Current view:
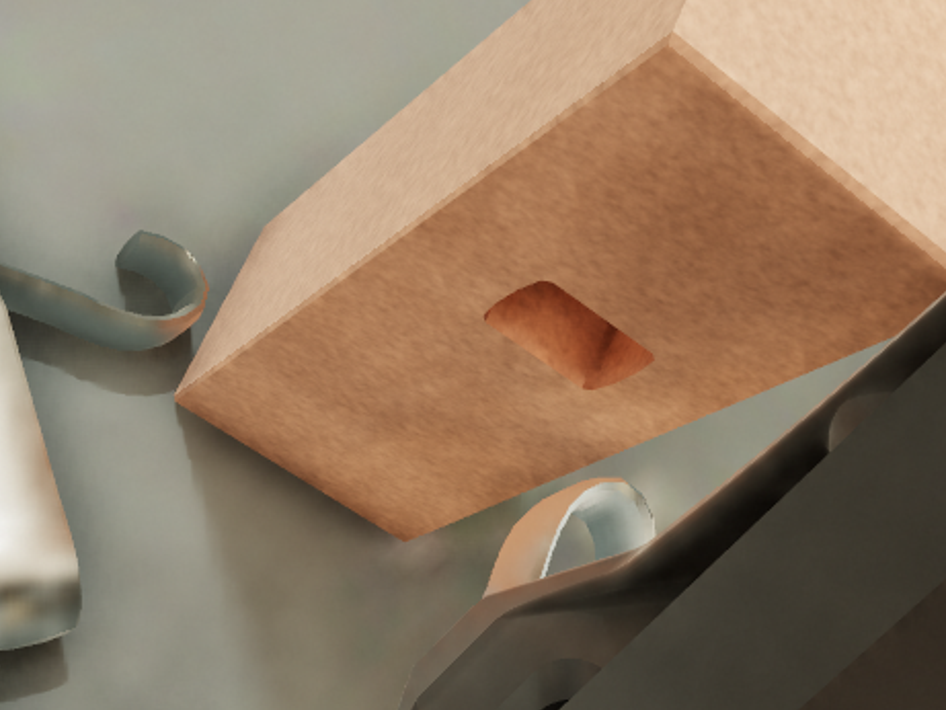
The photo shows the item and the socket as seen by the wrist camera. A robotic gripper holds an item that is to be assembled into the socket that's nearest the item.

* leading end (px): (607, 494)

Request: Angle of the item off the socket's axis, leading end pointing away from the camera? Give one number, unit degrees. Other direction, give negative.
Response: 3
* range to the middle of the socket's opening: 17.2 cm
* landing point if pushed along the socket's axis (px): (624, 450)
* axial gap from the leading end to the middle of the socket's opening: 5.5 mm
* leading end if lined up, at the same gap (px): (548, 383)

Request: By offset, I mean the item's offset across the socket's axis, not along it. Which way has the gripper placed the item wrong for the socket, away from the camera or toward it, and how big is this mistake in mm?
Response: Away from the camera, 17.2 mm.
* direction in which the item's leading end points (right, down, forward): [0.36, -0.79, 0.50]

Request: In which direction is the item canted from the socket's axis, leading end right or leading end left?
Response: right

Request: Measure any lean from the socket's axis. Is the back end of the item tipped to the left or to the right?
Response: left

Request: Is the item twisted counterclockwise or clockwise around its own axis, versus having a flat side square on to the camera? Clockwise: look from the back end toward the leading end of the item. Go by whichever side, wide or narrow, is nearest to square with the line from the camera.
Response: clockwise
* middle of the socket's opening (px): (567, 337)
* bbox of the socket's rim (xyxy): [475, 274, 662, 394]
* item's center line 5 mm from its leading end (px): (590, 532)
